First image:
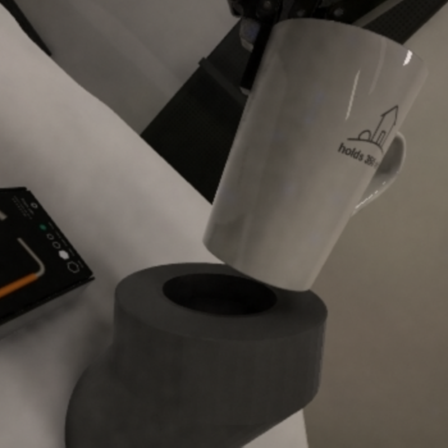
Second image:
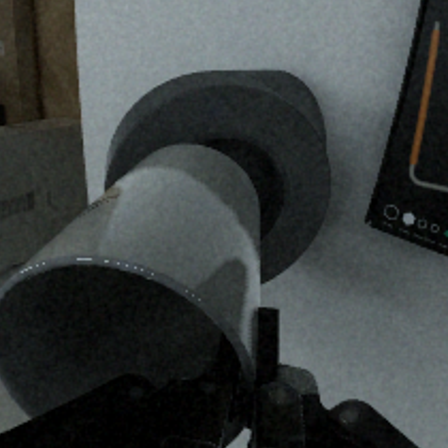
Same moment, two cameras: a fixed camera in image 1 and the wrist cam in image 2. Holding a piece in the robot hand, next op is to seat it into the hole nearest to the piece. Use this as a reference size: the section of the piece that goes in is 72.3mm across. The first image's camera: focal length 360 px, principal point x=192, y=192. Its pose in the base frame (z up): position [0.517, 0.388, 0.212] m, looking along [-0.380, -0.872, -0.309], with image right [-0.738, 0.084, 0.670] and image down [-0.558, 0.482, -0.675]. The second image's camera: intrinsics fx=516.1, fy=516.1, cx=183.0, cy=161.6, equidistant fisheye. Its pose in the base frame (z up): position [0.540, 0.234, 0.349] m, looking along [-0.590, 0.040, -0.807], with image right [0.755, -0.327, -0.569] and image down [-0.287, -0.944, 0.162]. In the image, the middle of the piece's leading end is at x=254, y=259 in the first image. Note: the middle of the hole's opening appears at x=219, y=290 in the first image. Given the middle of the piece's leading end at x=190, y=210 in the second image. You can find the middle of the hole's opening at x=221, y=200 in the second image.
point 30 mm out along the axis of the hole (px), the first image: x=222, y=245
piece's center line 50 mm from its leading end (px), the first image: x=288, y=183
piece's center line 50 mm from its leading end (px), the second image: x=168, y=257
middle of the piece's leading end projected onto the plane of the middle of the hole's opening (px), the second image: x=184, y=190
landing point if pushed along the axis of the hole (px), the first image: x=251, y=299
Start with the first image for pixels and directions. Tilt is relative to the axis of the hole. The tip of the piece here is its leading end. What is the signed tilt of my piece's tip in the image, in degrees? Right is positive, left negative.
-18°
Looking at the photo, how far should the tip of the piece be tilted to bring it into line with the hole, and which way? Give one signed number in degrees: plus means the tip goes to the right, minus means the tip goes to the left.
18°
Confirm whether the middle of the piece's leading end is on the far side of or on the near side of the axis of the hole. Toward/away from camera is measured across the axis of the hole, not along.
near side
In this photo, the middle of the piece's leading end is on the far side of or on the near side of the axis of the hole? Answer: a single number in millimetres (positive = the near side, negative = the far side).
+8.1
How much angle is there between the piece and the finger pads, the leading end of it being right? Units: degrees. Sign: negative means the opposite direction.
-1
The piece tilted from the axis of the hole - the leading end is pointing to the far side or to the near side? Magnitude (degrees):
far side, 3 degrees
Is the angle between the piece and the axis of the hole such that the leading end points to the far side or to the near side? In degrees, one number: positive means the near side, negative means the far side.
-3
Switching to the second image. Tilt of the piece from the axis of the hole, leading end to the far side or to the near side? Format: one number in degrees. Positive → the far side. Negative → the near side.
+8
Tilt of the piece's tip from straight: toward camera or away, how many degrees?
Away, 8°
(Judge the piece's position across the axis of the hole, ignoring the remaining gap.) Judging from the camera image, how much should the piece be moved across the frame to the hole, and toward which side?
17.4 mm toward the right
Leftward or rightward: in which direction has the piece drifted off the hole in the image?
Leftward
